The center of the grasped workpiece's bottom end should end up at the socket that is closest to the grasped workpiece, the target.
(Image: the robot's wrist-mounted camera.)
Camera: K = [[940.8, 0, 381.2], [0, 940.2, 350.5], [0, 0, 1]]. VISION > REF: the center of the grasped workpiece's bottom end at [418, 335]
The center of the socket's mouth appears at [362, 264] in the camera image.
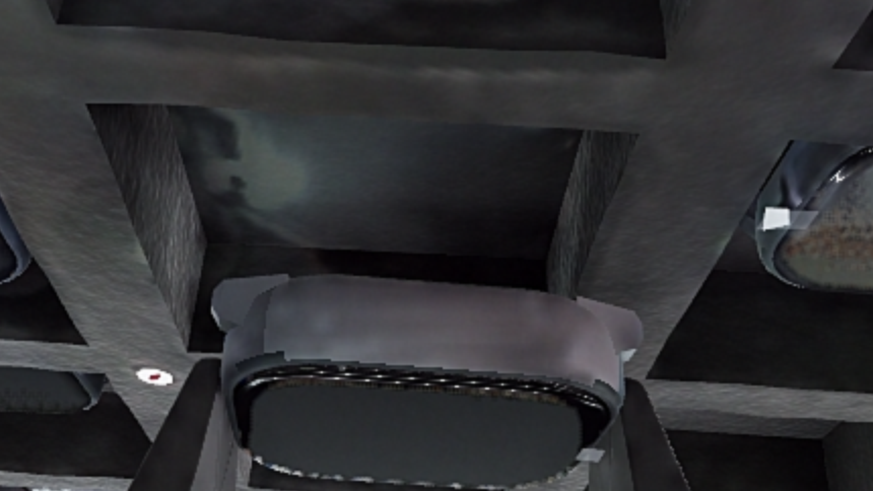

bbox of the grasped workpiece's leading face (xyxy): [257, 256, 606, 395]

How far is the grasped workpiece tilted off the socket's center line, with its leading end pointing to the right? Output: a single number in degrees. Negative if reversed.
-1

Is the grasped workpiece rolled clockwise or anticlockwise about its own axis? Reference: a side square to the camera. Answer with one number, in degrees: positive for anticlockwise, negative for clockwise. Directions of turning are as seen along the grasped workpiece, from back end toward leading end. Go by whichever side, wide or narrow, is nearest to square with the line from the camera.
-5
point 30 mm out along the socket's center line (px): [341, 482]
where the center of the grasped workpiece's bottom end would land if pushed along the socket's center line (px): [422, 264]

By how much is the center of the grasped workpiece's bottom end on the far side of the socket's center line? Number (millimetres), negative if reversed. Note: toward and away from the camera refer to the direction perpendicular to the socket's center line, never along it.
-1.3

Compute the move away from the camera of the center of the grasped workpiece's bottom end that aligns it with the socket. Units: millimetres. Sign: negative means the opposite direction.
1.3
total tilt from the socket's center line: 1°
